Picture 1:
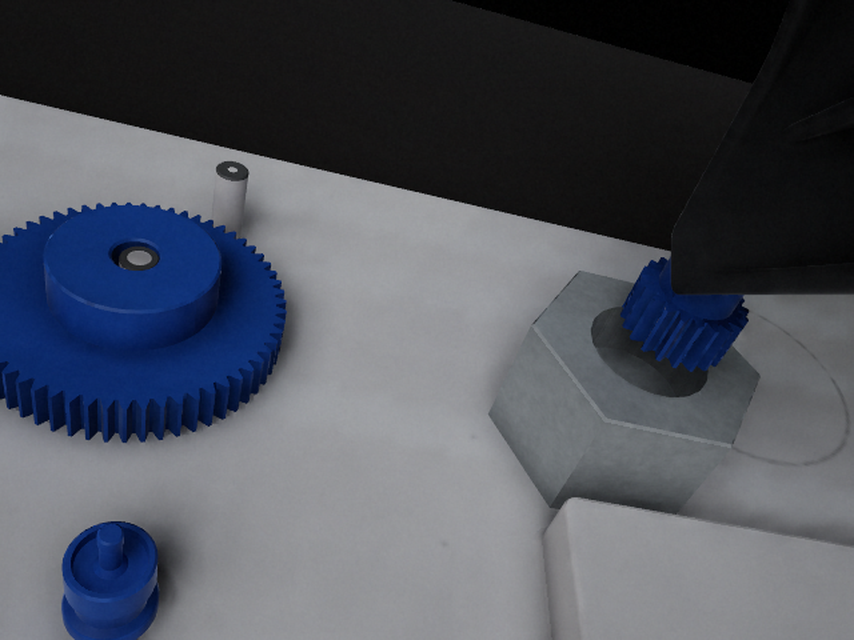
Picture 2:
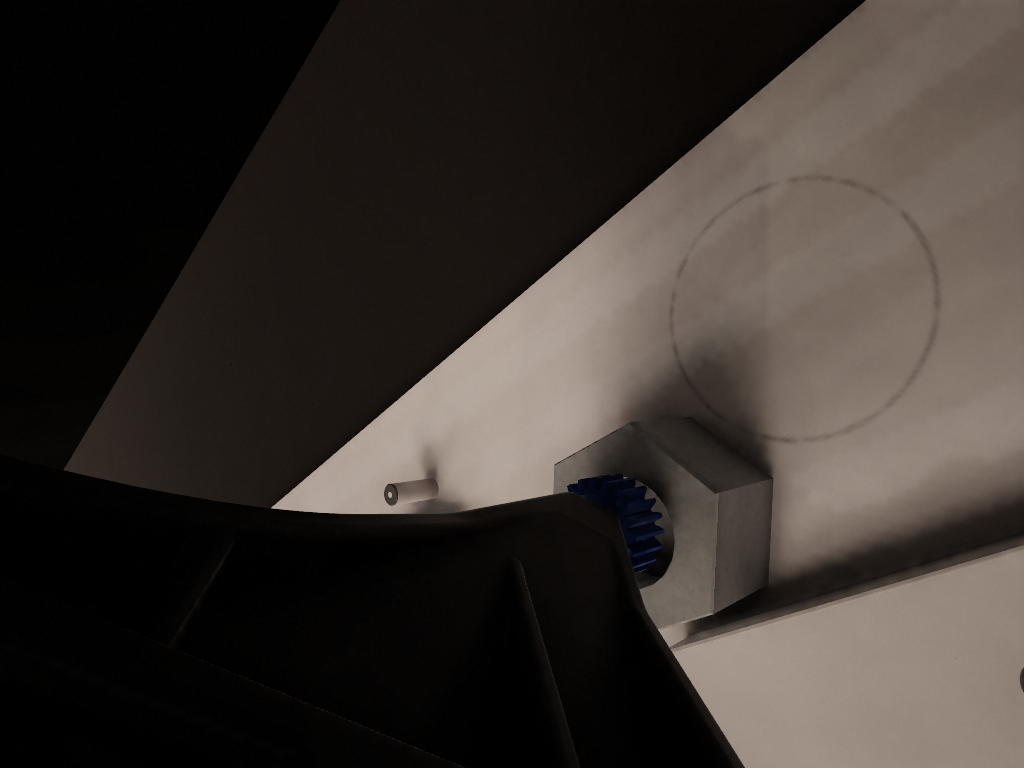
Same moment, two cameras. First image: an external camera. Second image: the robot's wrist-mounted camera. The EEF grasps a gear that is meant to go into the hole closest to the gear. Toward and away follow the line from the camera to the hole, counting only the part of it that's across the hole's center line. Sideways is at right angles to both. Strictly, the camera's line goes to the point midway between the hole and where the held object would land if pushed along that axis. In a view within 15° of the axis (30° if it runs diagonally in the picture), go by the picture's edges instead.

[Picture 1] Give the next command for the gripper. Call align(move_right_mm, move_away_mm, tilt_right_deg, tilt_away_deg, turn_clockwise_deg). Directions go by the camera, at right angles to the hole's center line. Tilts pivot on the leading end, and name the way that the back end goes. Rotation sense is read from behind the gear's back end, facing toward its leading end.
align(-1.7, -3.1, 1, -1, 0)
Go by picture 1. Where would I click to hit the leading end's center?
[671, 331]
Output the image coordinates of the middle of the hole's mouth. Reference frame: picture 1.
[649, 349]
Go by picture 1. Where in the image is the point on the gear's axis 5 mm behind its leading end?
[682, 314]
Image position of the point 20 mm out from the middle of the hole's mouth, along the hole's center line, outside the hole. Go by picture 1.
[695, 277]
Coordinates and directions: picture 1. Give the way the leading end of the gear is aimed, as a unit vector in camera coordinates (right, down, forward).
[-0.25, 0.72, 0.64]
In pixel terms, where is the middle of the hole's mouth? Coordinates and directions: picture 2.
[624, 532]
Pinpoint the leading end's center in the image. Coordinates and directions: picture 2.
[620, 523]
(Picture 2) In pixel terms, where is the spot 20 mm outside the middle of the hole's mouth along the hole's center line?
[570, 548]
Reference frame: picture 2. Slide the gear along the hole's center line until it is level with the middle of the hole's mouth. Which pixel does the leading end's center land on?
[631, 520]
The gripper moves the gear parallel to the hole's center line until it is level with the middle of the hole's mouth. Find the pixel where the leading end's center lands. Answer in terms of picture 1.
[661, 346]
